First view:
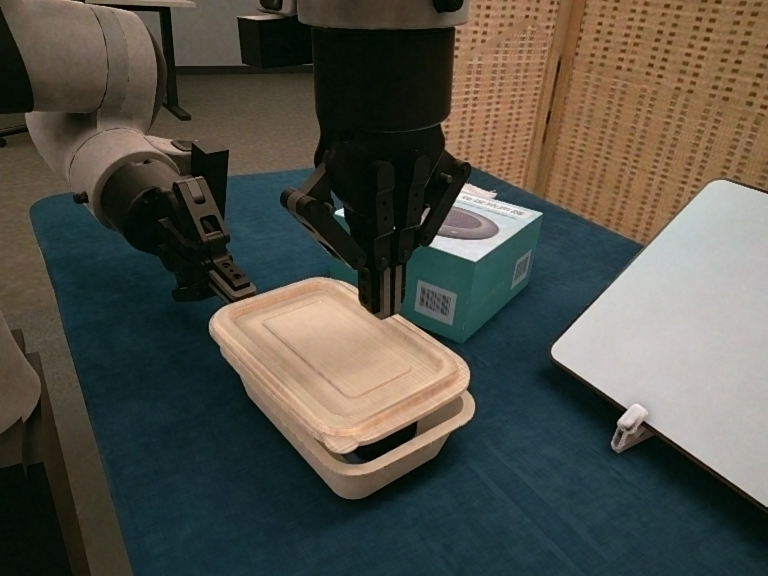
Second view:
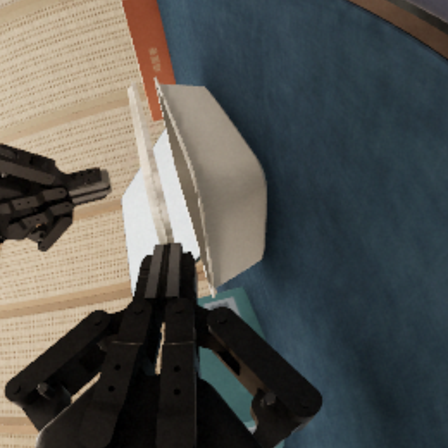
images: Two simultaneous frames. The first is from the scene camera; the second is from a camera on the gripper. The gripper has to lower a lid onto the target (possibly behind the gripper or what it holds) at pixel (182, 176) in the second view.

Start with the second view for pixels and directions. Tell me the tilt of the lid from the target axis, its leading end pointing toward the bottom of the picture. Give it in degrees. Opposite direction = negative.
1

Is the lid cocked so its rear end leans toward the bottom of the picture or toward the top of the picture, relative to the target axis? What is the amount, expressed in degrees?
1° up

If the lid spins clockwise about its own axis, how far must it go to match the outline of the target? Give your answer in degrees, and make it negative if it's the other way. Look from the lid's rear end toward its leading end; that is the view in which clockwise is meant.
1

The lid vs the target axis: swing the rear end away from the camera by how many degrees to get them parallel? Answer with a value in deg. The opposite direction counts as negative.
1

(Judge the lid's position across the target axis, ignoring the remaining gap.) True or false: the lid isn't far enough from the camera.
True

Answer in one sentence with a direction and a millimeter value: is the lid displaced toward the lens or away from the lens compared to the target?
It is displaced 7.2 mm toward the lens.
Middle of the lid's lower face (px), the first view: (334, 348)
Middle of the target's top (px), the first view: (342, 371)
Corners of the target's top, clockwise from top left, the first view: (205, 338), (340, 296), (494, 407), (344, 489)
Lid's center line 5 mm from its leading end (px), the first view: (334, 342)
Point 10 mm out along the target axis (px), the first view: (342, 360)
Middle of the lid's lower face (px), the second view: (160, 182)
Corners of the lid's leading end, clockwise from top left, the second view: (132, 71), (163, 192), (192, 324), (158, 178)
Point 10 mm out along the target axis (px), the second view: (170, 179)
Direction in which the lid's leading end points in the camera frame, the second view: [0.97, -0.23, -0.05]
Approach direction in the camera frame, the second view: [0.97, -0.24, -0.07]
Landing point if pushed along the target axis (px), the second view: (182, 177)
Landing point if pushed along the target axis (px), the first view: (333, 369)
